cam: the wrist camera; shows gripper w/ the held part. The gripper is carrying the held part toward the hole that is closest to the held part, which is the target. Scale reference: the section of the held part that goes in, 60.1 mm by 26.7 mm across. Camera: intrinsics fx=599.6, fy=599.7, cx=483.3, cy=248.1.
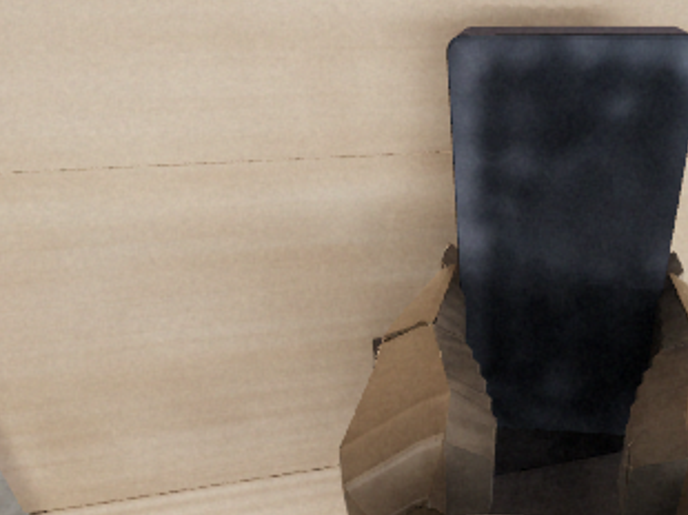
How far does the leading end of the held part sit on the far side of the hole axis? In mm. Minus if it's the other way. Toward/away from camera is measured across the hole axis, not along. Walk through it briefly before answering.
Leading end at [551, 406], hole at [550, 431]
Gap along the axis ≈ 4.2 mm
Pushed straight in, it lands at [550, 415]
Its miss has a component of 16.2 px away from the camera
Scale that way ≈ 2.08 px/mm
Offset = 16.2 / 2.08 = 7.8 mm
Answer: +7.8
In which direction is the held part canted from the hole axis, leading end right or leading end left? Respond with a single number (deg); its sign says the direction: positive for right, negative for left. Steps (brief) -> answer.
Leading end at [551, 406]
50 mm back along its center line: [558, 285]
If it were straight, that would be at [559, 292]
The difference has a component of 2.1 px left
At about 3.12 px/mm, that's 2.1 / 3.12 = 0.7 mm
Its rear end leans asin(0.7 / 50) = 1° that way, so its leading end points right
Answer: +1
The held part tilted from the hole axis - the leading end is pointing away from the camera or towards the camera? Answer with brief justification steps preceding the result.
If it were straight, the held part would be seen about 45° from end-on
It's seen about 50° from end-on
Its rear end leans 50 - 45 = 5° away from the camera, so its leading end points towards the camera
Answer: Towards
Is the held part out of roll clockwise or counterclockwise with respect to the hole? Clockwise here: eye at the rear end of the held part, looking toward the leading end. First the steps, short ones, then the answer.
Across its leading end, its midline runs from [474, 402] to [629, 410]
Matched to the hole, that would run from [476, 418] to [622, 395]
So it's rolled about 18° clockwise
Answer: Clockwise
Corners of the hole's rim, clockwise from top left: [457, 416], [615, 389], [649, 446], [473, 480]
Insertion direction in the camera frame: [0.00, 0.86, 0.50]
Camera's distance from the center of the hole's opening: 22.4 cm
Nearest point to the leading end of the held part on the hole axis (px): [551, 422]
